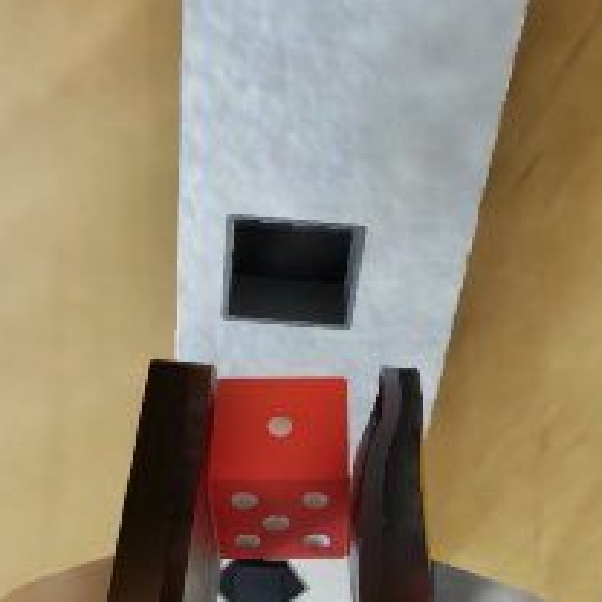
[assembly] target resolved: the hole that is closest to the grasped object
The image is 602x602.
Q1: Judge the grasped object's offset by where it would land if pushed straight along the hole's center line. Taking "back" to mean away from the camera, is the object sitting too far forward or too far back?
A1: too far back
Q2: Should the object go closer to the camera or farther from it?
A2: Closer
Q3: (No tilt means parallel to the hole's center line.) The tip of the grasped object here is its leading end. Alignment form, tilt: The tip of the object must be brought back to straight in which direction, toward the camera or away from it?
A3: The tip must be brought back 4.1° away from the camera.
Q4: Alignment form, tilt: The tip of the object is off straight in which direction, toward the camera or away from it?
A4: The tip is off straight by 4.1° toward the camera.
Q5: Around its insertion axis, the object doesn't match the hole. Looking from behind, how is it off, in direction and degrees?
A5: Counter-clockwise by 6.4°
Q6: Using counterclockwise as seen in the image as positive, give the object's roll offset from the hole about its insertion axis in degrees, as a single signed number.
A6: 6.4
